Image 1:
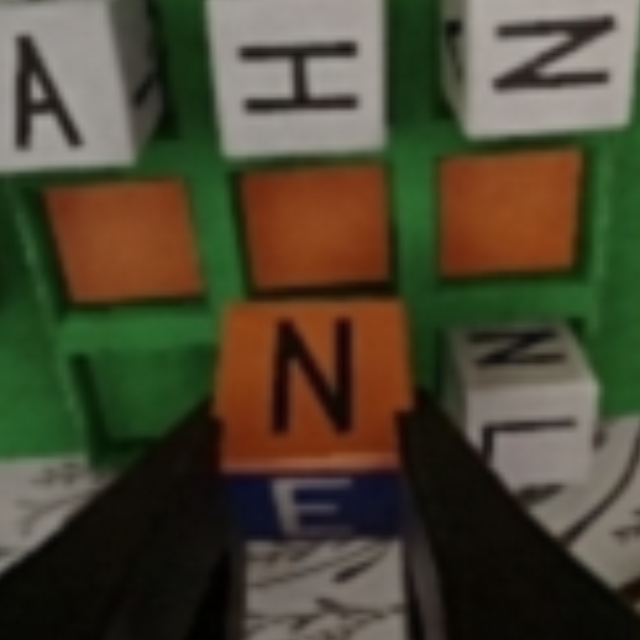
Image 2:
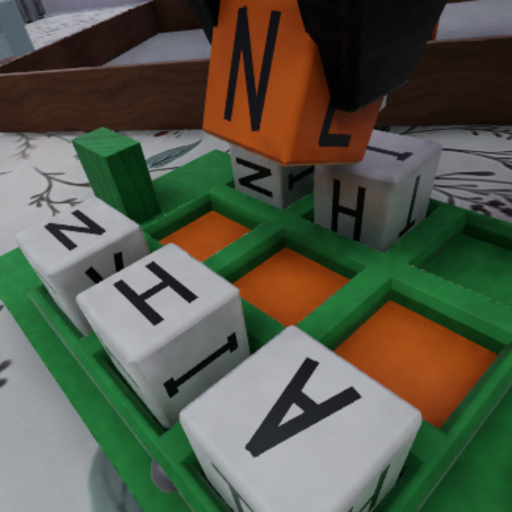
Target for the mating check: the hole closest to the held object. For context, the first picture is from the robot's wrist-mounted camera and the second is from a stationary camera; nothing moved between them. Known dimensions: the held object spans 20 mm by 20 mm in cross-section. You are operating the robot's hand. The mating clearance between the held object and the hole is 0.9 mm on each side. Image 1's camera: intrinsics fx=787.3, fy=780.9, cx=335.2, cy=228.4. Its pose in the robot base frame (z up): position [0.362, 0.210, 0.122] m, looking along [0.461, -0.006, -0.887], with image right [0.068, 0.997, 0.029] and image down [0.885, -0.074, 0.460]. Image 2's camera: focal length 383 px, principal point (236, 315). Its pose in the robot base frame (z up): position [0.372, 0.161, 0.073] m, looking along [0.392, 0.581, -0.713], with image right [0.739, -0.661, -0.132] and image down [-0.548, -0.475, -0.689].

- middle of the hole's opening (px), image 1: (317, 240)
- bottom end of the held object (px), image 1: (318, 345)
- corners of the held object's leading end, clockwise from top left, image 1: (223, 297), (405, 293), (400, 386), (245, 389)
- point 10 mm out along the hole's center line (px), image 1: (317, 274)
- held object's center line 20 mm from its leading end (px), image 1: (316, 508)
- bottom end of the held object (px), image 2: (281, 148)
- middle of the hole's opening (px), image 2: (286, 270)
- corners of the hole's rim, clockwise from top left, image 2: (211, 275), (284, 227), (366, 265), (289, 328)
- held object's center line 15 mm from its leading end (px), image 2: (305, 39)
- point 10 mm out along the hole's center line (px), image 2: (284, 231)
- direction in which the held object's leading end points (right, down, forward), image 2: [-0.17, 0.81, 0.56]
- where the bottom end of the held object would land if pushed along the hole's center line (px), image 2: (287, 270)
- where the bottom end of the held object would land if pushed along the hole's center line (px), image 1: (317, 241)
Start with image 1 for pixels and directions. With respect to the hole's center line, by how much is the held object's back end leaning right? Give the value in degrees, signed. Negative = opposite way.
-1
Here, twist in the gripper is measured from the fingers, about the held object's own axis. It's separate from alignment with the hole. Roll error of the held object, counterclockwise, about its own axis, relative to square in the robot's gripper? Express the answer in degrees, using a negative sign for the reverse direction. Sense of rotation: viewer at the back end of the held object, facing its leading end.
-1
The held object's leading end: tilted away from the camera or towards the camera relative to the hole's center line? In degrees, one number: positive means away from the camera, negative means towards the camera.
-21
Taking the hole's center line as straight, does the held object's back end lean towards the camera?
no
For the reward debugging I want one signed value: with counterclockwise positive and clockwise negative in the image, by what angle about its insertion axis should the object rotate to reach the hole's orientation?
2°
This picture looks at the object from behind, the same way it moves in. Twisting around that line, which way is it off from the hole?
Clockwise.
